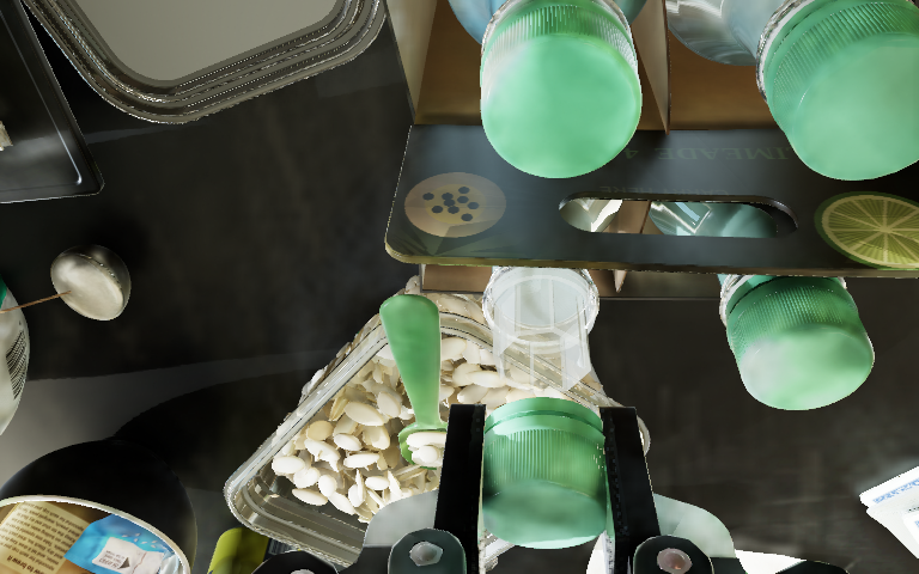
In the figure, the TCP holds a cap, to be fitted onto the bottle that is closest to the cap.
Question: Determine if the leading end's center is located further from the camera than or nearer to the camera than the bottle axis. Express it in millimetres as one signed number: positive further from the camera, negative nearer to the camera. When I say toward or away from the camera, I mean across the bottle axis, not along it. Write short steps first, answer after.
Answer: Leading end at (543, 433), bottle at (542, 362)
Gap along the axis ≈ 12.8 mm
Pushed straight on, it lands at (541, 385)
Its miss has a component of 23.0 px further from the camera
Scale that way ≈ 3.23 px/mm
Offset = 23.0 / 3.23 = 7.1 mm
Final answer: 7.1
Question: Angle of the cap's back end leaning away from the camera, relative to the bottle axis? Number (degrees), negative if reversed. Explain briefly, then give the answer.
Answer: If it were straight, the cap would be seen about 52° from end-on
It's seen about 56° from end-on
Its back end leans 56 - 52 = 4° further from the camera, so its leading end points nearer to the camera
Final answer: 4
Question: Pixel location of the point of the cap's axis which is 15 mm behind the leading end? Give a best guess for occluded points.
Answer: (544, 500)
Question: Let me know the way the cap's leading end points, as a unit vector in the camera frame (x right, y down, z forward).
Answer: [0.06, -0.71, 0.70]
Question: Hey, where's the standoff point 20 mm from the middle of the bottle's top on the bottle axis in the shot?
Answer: (544, 439)
